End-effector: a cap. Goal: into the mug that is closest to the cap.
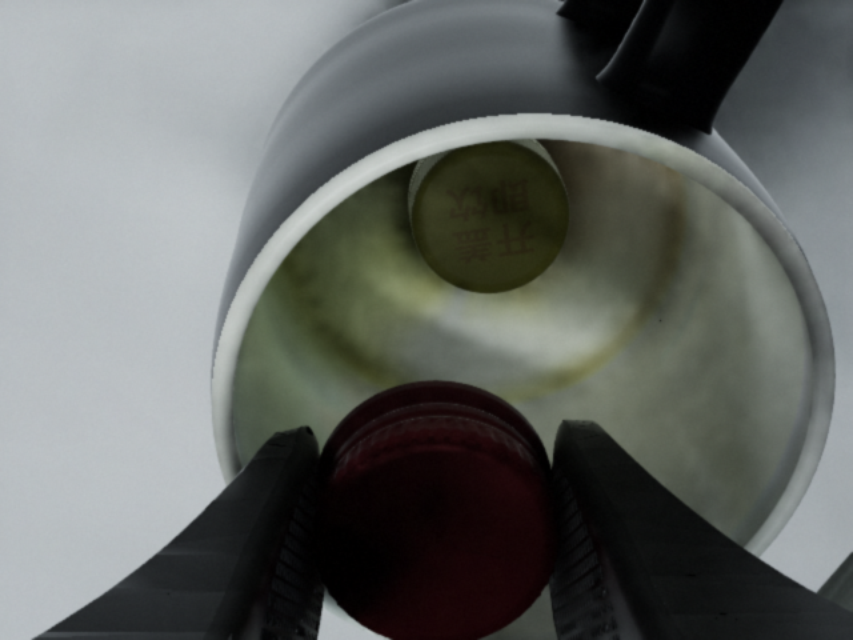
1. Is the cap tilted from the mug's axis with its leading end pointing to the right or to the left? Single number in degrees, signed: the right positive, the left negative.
-1
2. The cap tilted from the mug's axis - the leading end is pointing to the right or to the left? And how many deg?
left, 1°
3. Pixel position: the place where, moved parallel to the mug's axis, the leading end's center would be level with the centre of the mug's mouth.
(433,473)
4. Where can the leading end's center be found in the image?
(433,489)
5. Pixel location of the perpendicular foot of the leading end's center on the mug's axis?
(527,443)
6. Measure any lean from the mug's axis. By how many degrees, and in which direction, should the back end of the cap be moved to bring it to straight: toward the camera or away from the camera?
5°, away from the camera
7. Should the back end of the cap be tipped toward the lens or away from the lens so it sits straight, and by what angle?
Away from the lens, 5°
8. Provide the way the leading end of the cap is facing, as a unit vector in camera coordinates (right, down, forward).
[-0.02, -0.33, 0.94]
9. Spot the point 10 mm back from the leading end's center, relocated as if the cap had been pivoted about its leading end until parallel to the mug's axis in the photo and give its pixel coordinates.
(435,538)
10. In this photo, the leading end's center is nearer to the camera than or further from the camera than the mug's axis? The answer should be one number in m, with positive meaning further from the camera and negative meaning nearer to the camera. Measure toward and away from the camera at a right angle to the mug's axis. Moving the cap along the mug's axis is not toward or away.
0.0053
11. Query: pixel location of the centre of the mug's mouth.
(524,428)
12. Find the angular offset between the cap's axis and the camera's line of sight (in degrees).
30°
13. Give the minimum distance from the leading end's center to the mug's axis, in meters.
0.0136 m
